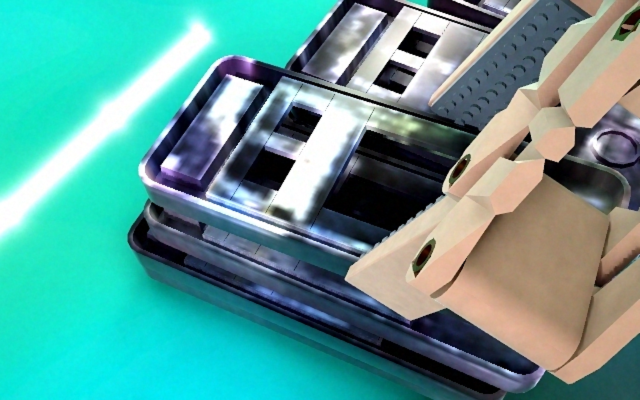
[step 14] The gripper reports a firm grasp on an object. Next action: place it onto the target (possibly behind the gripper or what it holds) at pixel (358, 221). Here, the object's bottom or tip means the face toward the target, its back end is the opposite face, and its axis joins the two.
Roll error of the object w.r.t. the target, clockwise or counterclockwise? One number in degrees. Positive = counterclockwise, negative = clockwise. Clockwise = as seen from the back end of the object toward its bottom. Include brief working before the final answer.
Across its bottom, its midline runs from [187, 134] to [601, 277]
Matched to the target, that would run from [190, 130] to [599, 283]
So it's rolled about 2° counterclockwise
Final answer: 2

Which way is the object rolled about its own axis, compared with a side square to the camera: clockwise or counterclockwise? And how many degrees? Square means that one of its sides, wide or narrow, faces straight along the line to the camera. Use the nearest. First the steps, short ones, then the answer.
Across its bottom, its midline runs from [187, 134] to [601, 277]
Square to the camera, that would run from [162, 184] to [603, 217]
So it's rolled about 18° clockwise
Final answer: clockwise, 18°

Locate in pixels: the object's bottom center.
[377, 200]

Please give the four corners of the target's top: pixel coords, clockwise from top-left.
[223, 95], [592, 225], [542, 391], [131, 217]

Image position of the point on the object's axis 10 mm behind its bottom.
[378, 180]

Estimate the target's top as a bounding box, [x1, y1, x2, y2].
[131, 95, 592, 391]

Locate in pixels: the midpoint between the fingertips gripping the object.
[417, 201]

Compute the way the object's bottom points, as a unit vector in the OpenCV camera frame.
[0.03, 0.57, 0.82]

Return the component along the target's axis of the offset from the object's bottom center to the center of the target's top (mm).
12.3 mm

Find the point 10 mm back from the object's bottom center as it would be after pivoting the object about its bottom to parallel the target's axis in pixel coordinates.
[378, 180]

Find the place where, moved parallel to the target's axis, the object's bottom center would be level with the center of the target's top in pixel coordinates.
[375, 222]
